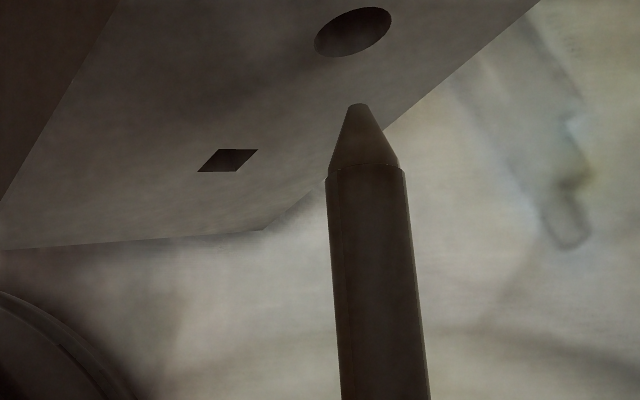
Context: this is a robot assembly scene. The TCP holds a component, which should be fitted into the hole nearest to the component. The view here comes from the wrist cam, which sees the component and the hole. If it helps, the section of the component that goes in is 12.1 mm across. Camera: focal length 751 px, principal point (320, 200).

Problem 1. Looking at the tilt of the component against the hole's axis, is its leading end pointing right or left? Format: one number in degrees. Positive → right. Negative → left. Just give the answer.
14
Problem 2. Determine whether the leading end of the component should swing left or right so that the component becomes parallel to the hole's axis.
left
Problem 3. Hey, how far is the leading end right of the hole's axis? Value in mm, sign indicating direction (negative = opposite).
-3.4
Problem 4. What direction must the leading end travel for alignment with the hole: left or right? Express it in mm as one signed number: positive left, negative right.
-3.4
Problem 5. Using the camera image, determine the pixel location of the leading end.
(357, 105)
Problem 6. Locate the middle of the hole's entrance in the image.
(352, 33)
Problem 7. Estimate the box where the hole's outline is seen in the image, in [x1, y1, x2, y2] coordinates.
[313, 6, 391, 57]
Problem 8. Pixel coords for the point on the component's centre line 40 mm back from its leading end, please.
(383, 365)
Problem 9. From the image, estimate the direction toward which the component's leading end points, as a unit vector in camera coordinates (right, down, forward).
[-0.07, -0.94, 0.33]
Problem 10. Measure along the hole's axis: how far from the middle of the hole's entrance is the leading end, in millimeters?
12.2 mm
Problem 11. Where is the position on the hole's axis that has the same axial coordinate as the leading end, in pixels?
(378, 97)
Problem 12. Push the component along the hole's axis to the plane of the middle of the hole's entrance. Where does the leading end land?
(332, 40)
